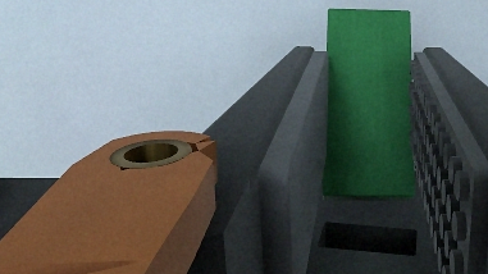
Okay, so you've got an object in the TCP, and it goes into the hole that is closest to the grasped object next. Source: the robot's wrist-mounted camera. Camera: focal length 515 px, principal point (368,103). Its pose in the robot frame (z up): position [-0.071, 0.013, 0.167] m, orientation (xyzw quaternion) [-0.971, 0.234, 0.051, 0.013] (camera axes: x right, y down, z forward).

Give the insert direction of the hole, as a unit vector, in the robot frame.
[-0.46, -0.79, -0.41]
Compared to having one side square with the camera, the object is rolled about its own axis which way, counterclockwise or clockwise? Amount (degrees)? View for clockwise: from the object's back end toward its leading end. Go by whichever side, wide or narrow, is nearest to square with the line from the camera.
3 deg counterclockwise
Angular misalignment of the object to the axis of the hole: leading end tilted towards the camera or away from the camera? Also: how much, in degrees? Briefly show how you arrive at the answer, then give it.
If it were straight, the object would be seen about 55° from end-on
It's seen about 97° from end-on
Its back end leans 97 - 55 = 42° away from the camera, so its leading end points towards the camera
Answer: 42 deg towards
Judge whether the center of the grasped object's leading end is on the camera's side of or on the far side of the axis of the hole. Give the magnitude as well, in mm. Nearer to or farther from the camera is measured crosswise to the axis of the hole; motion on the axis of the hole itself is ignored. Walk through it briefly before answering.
Leading end at (368,198), hole at (368,238)
Gap along the axis ≈ 5.5 mm
Pushed straight in, it lands at (367,220)
Its miss has a component of 18.0 px away from the camera
Scale that way ≈ 3.03 px/mm
Offset = 18.0 / 3.03 = 5.9 mm
Answer: 5.9 mm to the far side
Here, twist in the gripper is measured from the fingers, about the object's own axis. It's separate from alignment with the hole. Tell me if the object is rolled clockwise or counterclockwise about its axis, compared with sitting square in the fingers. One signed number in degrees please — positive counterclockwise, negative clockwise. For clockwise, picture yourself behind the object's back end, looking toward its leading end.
2
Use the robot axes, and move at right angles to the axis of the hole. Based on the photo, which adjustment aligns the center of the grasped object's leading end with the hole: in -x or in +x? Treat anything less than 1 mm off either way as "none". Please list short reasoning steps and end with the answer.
Move right ≈ 0.2 mm, along [0.88, -0.47, -0.10]
Move away from the camera ≈ -5.9 mm, along [0.11, 0.41, -0.91]
x: 0.2 × 0.88 + -5.9 × 0.11 = -0.5 mm
Answer: none
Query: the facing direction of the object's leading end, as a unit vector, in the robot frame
[-0.41, -0.86, 0.30]
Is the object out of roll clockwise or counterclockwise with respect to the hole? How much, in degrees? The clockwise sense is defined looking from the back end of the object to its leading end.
10 deg counterclockwise
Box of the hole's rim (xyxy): [316, 221, 417, 256]
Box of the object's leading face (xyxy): [322, 195, 415, 201]
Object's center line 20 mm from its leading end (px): (368,107)
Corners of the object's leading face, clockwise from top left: (322,195), (415,196), (410,201), (323,200)
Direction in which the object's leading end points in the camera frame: [0.00, 0.95, -0.30]
